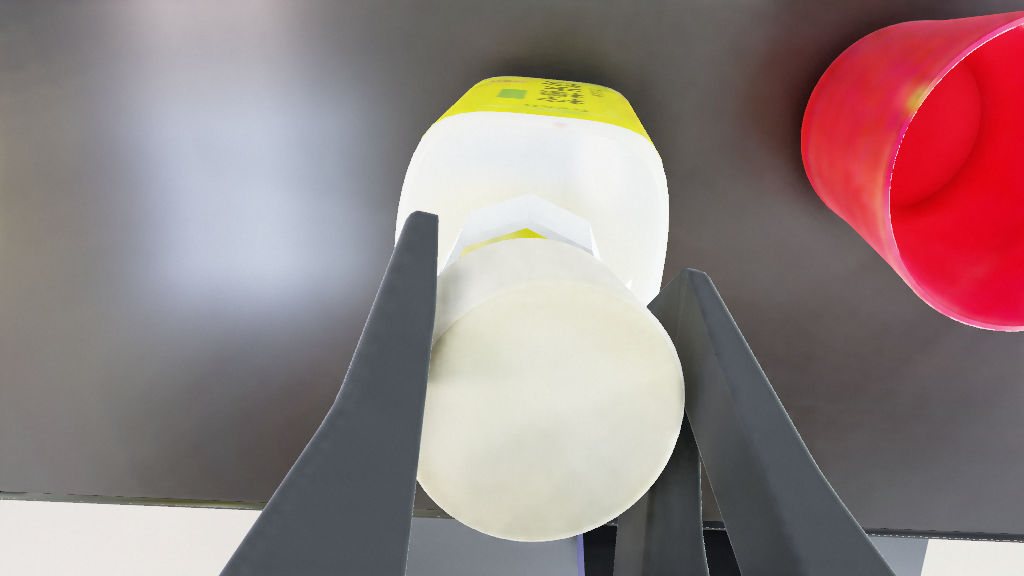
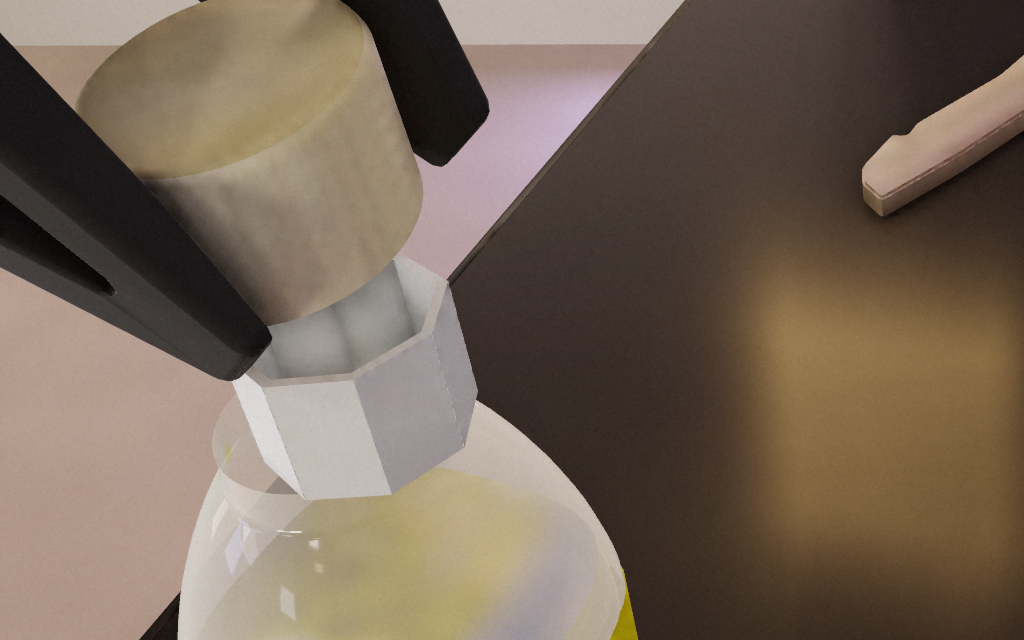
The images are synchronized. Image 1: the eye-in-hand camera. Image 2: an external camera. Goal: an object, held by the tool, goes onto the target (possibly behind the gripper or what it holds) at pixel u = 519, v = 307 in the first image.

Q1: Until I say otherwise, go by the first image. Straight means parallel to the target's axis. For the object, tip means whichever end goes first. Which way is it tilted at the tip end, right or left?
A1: left

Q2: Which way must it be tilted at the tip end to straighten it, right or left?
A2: right

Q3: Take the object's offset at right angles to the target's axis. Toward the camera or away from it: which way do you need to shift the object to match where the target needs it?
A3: Toward

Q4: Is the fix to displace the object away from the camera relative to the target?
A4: No

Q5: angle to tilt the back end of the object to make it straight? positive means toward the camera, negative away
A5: -5°

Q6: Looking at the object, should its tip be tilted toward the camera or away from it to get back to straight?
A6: toward

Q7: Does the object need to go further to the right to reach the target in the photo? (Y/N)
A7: N
